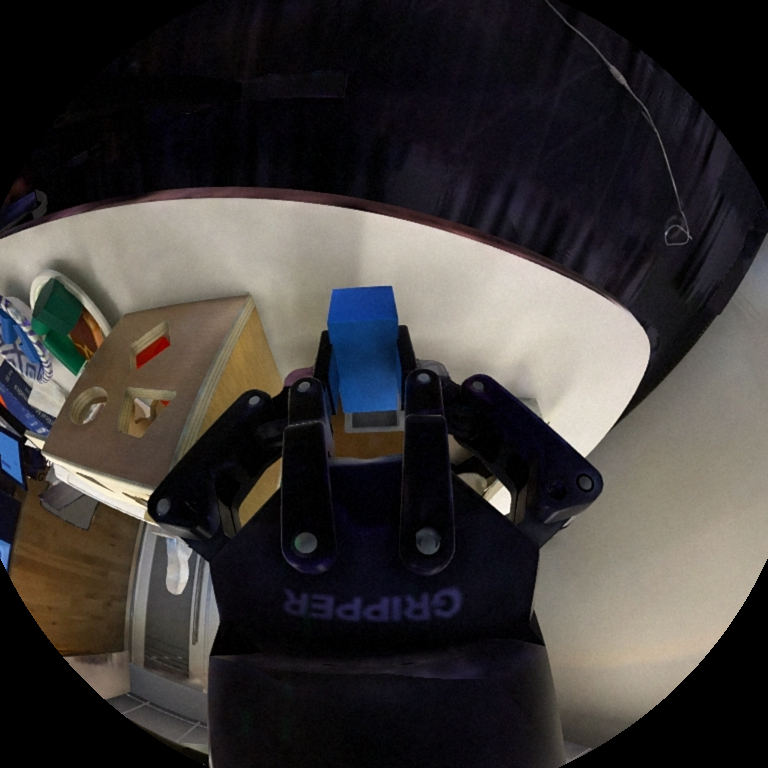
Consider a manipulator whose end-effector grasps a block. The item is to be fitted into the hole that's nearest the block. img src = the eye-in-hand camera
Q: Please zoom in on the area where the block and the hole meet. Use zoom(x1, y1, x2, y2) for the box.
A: zoom(250, 300, 450, 500)
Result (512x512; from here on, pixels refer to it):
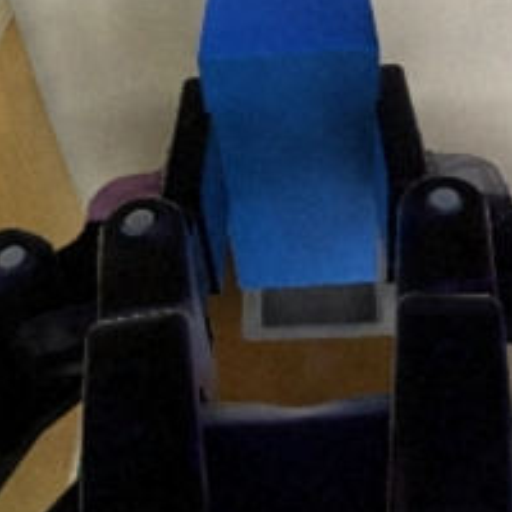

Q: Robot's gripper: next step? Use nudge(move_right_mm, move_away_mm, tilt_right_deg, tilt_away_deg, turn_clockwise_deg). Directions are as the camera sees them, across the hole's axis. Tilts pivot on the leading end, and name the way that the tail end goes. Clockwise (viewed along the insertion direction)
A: nudge(2.3, 0.4, 1, -16, 1)

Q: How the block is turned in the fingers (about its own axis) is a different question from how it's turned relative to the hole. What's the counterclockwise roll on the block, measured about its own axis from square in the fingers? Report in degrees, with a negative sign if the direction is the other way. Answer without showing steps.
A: 0

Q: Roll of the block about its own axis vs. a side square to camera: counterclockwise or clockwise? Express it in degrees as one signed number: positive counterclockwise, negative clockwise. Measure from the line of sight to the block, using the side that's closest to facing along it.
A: -2

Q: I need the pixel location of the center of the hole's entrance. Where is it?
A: [317, 265]

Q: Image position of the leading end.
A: [305, 235]

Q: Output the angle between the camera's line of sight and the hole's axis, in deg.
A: 24

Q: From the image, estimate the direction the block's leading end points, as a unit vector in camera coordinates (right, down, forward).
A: [0.02, 0.69, 0.73]

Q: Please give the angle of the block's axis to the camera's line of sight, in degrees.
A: 42

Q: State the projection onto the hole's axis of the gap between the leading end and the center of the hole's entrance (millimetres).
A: 18

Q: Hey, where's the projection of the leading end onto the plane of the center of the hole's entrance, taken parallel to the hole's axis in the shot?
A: [308, 267]
